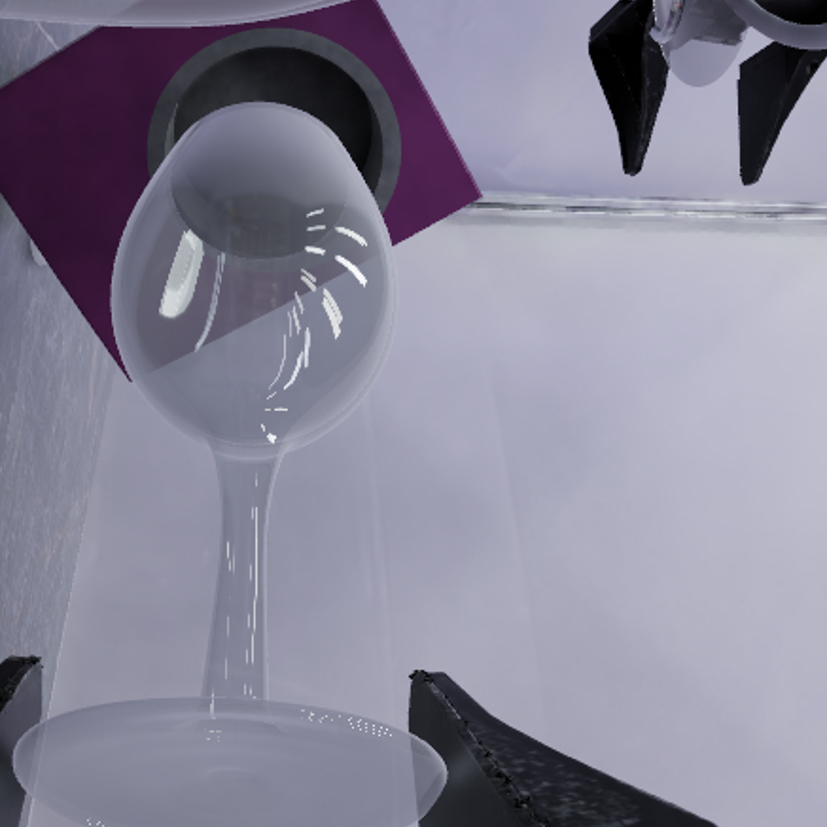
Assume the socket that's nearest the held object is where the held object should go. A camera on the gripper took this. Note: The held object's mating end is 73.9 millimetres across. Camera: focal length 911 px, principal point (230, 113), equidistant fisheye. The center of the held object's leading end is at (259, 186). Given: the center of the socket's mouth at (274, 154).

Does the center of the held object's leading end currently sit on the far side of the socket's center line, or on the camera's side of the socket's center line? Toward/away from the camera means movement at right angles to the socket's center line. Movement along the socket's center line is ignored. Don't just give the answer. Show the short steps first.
Leading end at (259, 186), socket at (274, 154)
Gap along the axis ≈ 25.9 mm
Pushed straight in, it lands at (259, 164)
Its miss has a component of 9.0 px away from the camera
Scale that way ≈ 2.75 px/mm
Offset = 9.0 / 2.75 = 3.3 mm
Final answer: Far side

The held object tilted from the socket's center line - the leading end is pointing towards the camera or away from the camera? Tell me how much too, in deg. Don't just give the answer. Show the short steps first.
Leading end at (259, 186)
50 mm back along its center line: (256, 279)
If it were straight, that would be at (259, 240)
The difference has a component of 40.6 px away from the camera
At about 3.37 px/mm, that's 40.6 / 3.37 = 12.0 mm
Its rear end leans asin(12.0 / 50) = 14° that way, so its leading end points towards the camera
Final answer: Towards, 14°

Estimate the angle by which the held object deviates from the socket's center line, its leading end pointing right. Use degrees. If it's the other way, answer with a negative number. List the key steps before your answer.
Leading end at (259, 186)
50 mm back along its center line: (256, 279)
If it were straight, that would be at (259, 240)
The difference has a component of 3.6 px left
At about 3.65 px/mm, that's 3.6 / 3.65 = 1.0 mm
Its rear end leans asin(1.0 / 50) = 1° that way, so its leading end points right
Final answer: 1

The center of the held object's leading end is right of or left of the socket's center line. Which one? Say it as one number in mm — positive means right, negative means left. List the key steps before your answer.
Leading end at (259, 186), socket at (274, 154)
Gap along the axis ≈ 25.9 mm
Pushed straight in, it lands at (259, 164)
Its miss has a component of 14.5 px left
Scale that way ≈ 2.85 px/mm
Offset = 14.5 / 2.85 = 5.1 mm
Final answer: -5.1

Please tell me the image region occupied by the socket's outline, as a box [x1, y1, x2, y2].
[165, 46, 383, 256]

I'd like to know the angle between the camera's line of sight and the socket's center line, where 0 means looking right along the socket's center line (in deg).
15°

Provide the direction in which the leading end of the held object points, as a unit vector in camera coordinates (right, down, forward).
[0.05, -0.45, 0.89]

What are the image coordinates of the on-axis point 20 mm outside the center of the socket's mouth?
(275, 171)

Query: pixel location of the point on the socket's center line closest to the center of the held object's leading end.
(275, 176)
